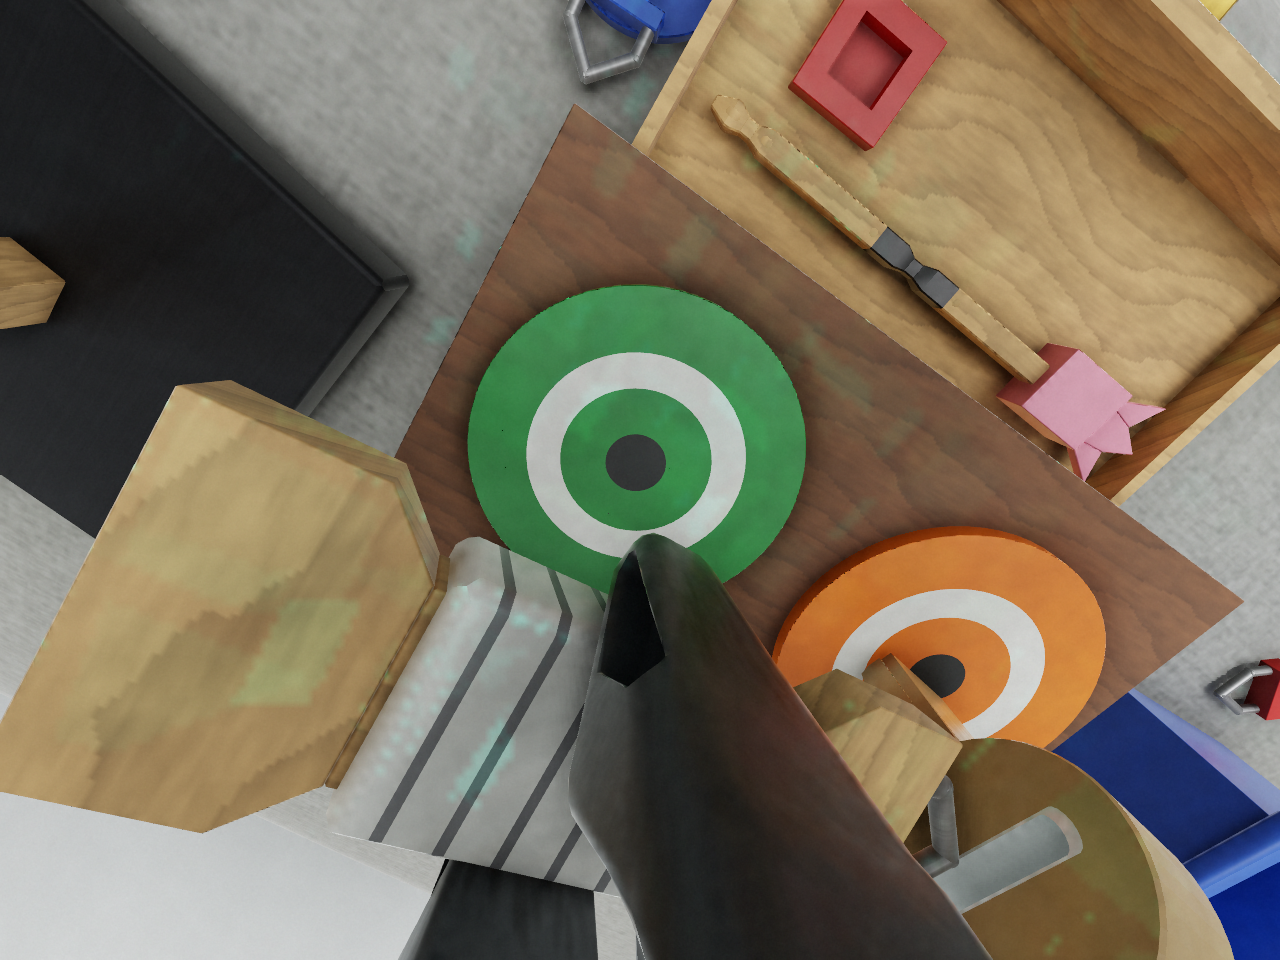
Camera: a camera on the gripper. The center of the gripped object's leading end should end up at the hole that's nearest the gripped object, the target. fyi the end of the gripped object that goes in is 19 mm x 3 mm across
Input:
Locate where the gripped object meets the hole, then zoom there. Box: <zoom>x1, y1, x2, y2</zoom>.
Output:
<zoom>800, 580, 1180, 960</zoom>
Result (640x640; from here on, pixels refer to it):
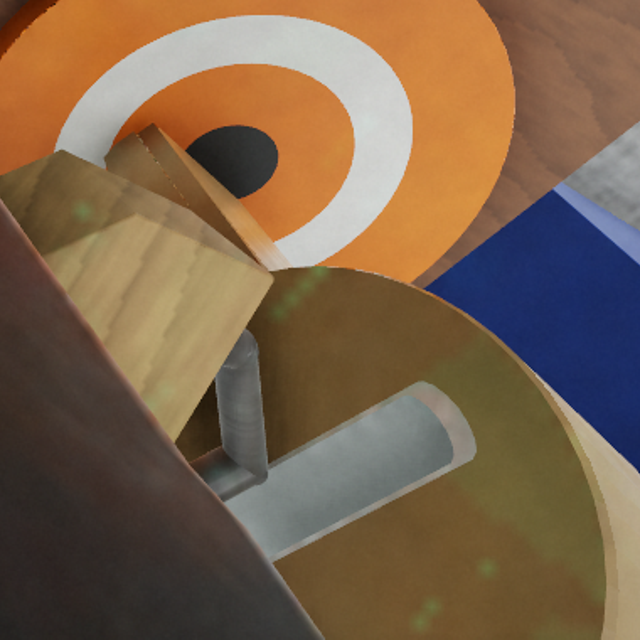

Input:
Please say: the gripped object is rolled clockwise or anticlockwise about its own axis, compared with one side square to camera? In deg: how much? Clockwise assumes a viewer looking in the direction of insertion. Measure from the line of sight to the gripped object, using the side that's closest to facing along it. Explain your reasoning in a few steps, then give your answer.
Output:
Across its leading end, its midline runs from x=243, y=488 to x=272, y=442
Square to the camera, that would run from x=256, y=497 to x=259, y=434
So it's rolled about 29° clockwise
Answer: clockwise, 29°

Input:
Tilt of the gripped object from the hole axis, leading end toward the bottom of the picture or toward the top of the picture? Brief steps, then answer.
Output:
Leading end at x=257, y=465
10 mm back along its center line: x=173, y=436
If it were straight, that would be at x=179, y=402
The difference has a component of 30.0 px toward the bottom of the picture
At about 13.81 px/mm, that's 30.0 / 13.81 = 2.2 mm
Its rear end leans asin(2.2 / 10) = 13° that way, so its leading end points toward the top of the picture
Answer: up

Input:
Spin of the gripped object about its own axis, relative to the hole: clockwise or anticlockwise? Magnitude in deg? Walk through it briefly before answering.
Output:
Across its leading end, its midline runs from x=243, y=488 to x=272, y=442
Matched to the hole, that would run from x=237, y=479 to x=278, y=450
So it's rolled about 19° anticlockwise
Answer: anticlockwise, 19°

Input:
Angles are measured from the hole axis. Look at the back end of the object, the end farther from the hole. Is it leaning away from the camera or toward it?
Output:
Toward it

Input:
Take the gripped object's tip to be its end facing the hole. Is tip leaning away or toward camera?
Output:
away

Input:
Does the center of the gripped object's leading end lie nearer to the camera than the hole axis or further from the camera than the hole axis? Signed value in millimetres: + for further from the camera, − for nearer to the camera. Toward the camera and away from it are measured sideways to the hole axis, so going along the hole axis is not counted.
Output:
2.7

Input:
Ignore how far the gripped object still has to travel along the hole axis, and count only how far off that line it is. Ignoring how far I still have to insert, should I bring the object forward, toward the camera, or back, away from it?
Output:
I should bring it forward.
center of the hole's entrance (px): x=314, y=488
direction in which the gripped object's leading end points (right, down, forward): [0.82, 0.45, 0.35]
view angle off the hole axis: 33°
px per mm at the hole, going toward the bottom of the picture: 13.5
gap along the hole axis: 2.3 mm
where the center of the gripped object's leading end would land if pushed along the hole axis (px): x=275, y=479
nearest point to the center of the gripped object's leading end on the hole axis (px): x=296, y=474
